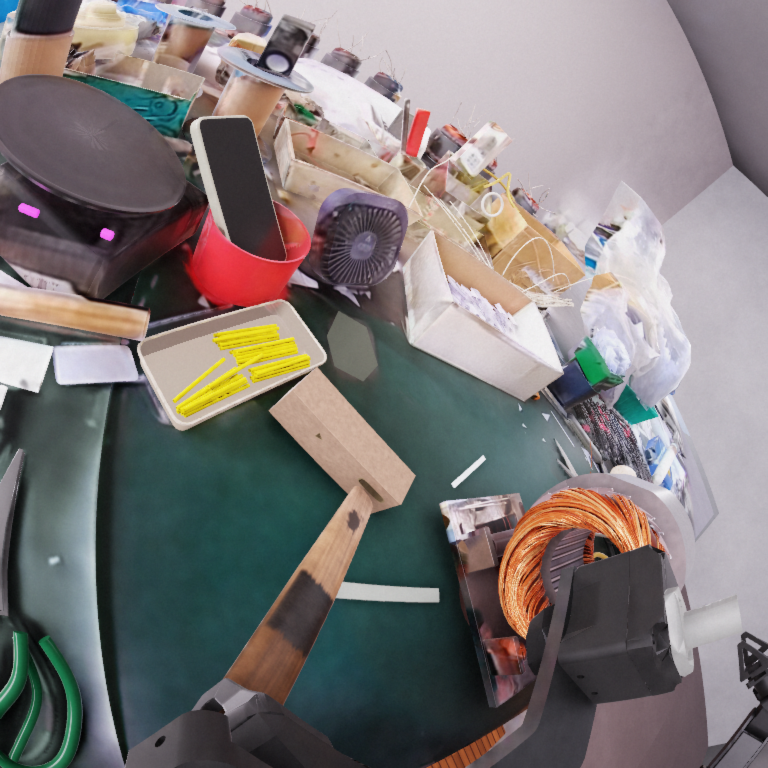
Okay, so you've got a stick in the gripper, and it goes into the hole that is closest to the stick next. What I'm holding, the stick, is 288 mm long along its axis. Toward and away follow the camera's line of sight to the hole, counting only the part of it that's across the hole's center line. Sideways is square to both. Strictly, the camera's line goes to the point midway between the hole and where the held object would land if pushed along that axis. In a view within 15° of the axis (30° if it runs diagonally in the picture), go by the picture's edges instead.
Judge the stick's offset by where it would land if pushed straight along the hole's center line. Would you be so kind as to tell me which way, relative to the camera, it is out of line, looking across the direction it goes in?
Away from the camera
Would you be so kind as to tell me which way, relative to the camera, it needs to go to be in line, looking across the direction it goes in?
Toward the camera
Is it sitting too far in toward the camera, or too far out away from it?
Too far out away from it
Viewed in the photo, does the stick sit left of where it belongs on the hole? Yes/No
Yes
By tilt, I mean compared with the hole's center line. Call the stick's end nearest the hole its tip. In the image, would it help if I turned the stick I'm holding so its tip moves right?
Yes
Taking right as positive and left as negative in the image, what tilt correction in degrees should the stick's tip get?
2°
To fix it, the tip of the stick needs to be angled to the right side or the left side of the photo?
It needs to be angled to the right side.
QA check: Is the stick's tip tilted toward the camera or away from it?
The tip is tilted 23° away from the camera.
